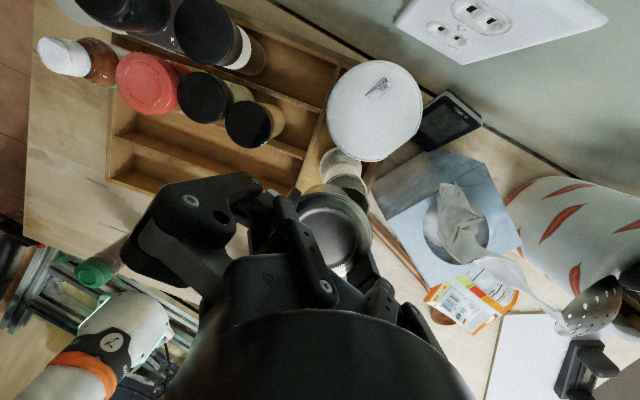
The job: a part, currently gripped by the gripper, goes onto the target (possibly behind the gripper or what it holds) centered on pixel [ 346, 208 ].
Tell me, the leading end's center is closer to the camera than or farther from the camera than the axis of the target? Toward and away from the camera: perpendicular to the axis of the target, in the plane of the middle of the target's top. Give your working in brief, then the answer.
Leading end at (324, 209), target at (346, 208)
Gap along the axis ≈ 6.9 mm
Pushed straight on, it lands at (324, 206)
Its miss has a component of 2.4 px closer to the camera
Scale that way ≈ 1.01 px/mm
Offset = 2.4 / 1.01 = 2.4 mm
=> closer
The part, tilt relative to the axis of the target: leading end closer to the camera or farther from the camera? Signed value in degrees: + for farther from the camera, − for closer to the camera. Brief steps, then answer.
If it were straight, the part would be seen about 24° from end-on
It's seen about 20° from end-on
Its rear end leans 24 - 20 = 4° closer to the camera, so its leading end points farther from the camera
=> 4
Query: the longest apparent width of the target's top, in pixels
46 px
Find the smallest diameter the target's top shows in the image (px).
42 px
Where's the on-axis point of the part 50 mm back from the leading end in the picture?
(323, 233)
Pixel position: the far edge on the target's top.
(347, 228)
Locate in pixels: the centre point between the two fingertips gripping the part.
(324, 226)
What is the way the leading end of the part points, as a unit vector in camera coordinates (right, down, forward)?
[0.03, -0.30, 0.95]
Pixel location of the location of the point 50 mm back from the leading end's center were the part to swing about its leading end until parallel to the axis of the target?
(323, 238)
